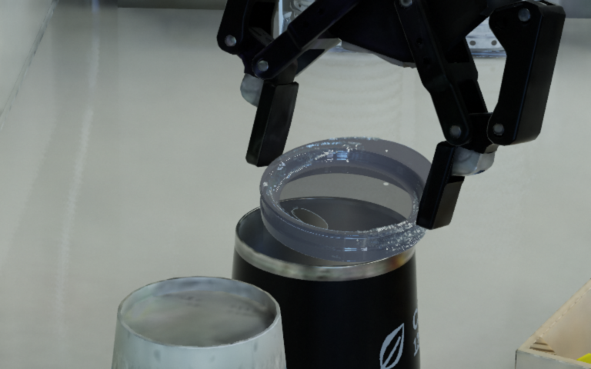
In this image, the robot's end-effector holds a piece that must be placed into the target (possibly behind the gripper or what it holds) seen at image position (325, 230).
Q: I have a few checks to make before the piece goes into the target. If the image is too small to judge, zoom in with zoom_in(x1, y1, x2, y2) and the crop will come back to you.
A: zoom_in(190, 19, 540, 369)
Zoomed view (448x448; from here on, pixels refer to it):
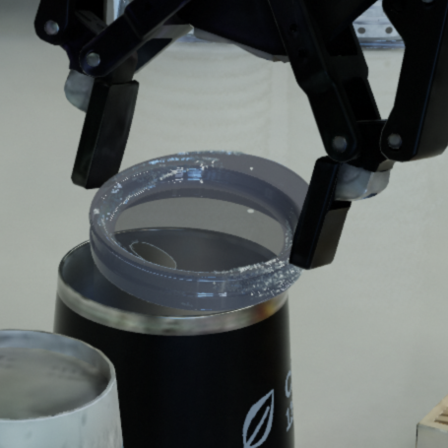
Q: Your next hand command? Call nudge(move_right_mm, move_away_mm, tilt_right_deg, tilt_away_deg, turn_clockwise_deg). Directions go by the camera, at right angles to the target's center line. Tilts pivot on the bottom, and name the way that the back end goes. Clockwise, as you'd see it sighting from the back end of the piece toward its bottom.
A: nudge(-8.9, 3.8, -1, 10, 0)
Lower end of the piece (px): (199, 252)
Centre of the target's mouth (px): (172, 270)
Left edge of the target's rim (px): (61, 267)
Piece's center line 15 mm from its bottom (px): (202, 215)
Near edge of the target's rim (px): (171, 316)
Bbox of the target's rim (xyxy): [62, 228, 282, 316]
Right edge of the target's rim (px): (284, 273)
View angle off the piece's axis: 57 deg
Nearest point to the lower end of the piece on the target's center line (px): (173, 247)
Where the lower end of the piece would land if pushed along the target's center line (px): (198, 275)
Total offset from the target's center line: 10 mm
